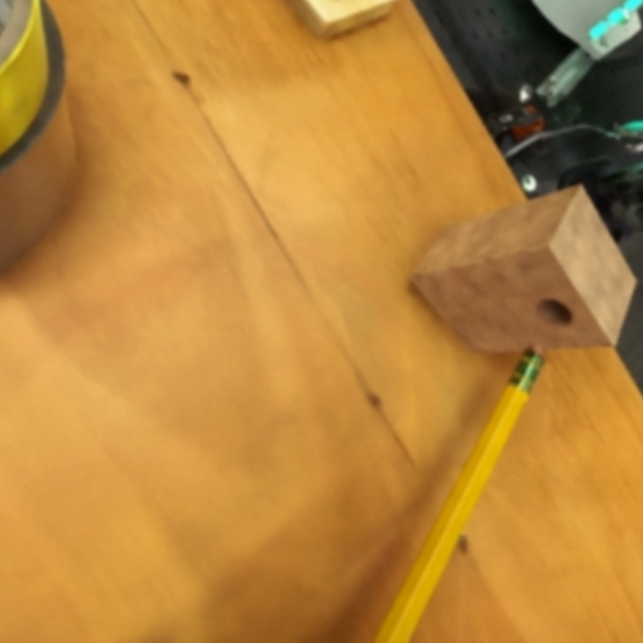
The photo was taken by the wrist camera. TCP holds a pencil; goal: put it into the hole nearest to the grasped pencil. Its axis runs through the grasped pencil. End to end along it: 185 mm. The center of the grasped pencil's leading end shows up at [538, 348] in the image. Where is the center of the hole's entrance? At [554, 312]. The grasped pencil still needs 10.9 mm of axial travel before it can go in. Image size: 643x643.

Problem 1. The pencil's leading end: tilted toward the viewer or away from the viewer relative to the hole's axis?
toward

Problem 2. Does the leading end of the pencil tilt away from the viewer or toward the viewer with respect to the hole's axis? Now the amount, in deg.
4 degrees toward

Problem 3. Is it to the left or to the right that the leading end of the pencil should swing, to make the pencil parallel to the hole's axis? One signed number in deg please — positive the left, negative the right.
2

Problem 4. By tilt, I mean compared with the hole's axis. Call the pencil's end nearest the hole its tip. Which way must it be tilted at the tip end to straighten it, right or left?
left

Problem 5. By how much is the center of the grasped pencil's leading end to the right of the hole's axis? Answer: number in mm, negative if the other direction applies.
0

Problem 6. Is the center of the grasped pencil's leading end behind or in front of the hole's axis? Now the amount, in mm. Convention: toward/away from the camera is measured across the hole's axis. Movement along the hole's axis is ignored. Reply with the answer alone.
9 mm behind

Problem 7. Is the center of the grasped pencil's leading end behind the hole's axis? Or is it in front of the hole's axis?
behind

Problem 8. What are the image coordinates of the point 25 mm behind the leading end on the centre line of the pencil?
[508, 406]

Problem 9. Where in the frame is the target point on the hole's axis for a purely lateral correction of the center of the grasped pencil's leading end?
[544, 335]

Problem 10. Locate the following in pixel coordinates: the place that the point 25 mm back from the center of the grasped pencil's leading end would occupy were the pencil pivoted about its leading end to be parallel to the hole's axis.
[512, 405]

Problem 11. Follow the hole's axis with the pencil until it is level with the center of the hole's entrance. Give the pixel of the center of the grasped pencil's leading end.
[548, 325]
